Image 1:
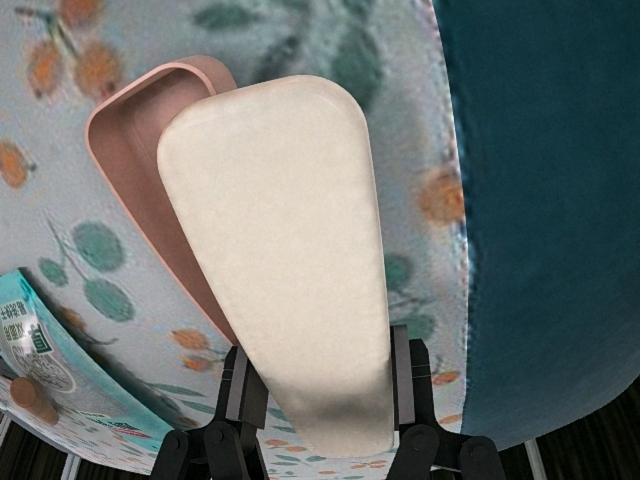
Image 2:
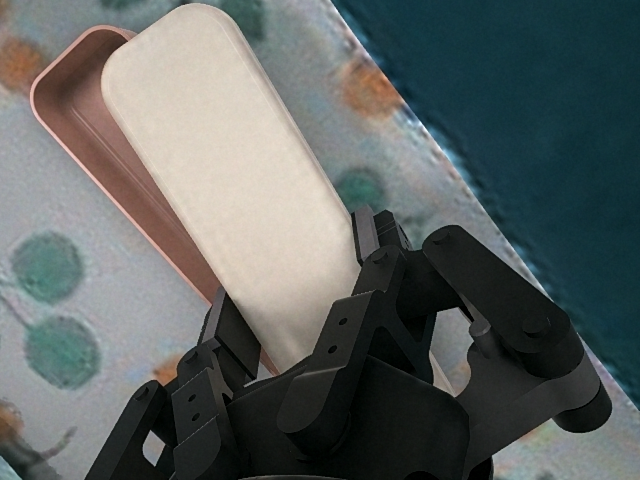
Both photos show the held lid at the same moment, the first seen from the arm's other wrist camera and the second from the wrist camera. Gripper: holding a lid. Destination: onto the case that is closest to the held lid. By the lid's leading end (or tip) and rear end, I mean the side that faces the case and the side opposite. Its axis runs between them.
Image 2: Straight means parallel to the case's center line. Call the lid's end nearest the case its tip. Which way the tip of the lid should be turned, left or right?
It should be turned to the left.

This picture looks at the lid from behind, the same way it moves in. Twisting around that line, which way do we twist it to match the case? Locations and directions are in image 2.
Counterclockwise.

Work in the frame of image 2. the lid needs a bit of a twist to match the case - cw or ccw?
ccw

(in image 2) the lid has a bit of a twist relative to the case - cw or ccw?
cw

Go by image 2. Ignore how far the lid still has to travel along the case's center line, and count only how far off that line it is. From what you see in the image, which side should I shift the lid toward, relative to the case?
The left

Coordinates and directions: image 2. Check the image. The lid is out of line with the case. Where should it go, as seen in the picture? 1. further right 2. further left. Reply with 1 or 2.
2

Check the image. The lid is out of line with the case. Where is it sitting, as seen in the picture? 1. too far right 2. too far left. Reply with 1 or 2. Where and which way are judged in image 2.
1
